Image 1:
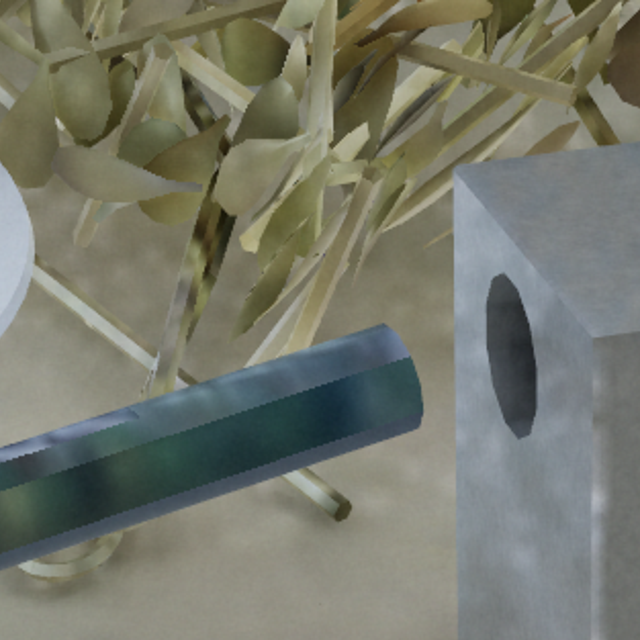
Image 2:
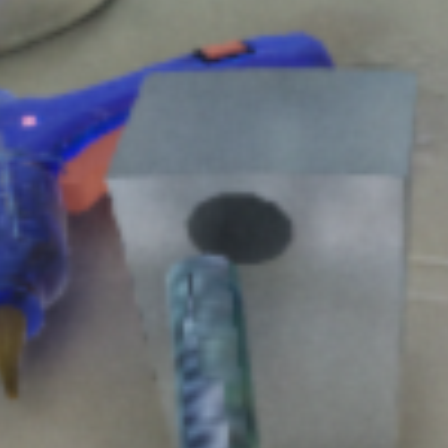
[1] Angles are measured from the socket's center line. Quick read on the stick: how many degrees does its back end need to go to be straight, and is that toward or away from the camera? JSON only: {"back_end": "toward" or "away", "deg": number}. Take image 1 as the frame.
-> {"back_end": "away", "deg": 7.0}

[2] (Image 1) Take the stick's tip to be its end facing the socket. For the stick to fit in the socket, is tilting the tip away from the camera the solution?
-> No

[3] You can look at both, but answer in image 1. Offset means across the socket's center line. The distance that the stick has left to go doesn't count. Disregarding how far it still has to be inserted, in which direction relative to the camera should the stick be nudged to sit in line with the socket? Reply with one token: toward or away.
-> toward

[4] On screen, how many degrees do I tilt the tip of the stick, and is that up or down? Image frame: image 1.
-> 9.7°, down

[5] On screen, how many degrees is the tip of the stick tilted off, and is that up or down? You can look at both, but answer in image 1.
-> 9.7°, up

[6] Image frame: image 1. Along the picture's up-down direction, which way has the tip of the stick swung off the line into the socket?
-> Upward
